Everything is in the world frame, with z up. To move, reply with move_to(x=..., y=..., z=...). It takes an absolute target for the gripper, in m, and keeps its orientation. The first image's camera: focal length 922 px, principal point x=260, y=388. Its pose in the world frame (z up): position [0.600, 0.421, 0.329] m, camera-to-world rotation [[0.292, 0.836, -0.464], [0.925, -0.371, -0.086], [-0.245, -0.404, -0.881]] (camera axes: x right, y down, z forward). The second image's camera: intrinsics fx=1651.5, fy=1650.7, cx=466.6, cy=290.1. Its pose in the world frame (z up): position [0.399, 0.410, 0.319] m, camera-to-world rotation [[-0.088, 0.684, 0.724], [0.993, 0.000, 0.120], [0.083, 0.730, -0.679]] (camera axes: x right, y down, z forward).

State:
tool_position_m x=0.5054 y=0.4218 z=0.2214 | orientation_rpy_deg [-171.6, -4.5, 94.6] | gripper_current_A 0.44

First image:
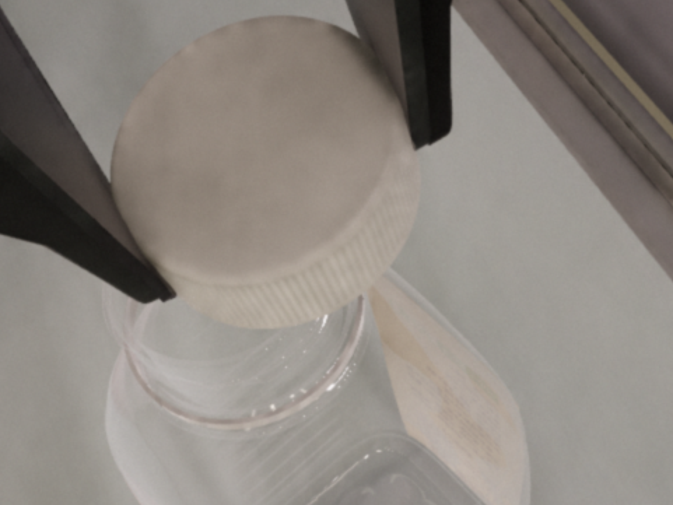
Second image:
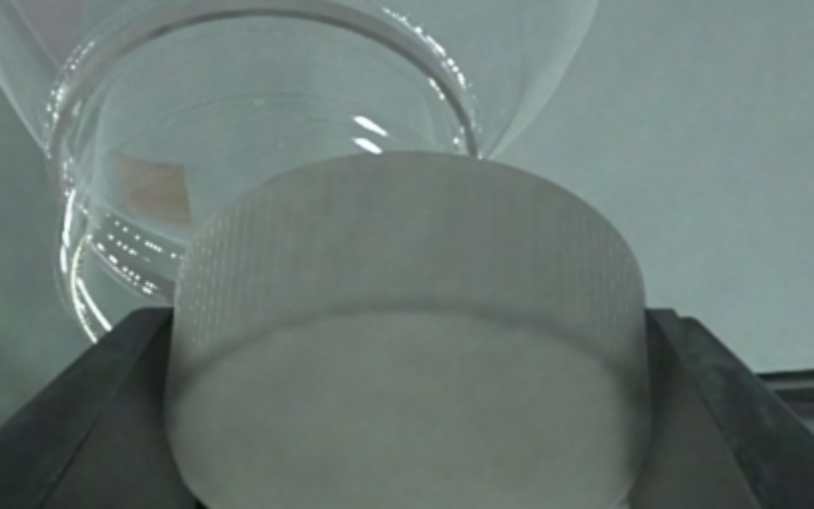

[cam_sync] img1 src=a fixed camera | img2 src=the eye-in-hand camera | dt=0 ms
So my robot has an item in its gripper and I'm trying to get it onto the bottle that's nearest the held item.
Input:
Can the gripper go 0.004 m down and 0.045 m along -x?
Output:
move_to(x=0.4604, y=0.4218, z=0.2174)
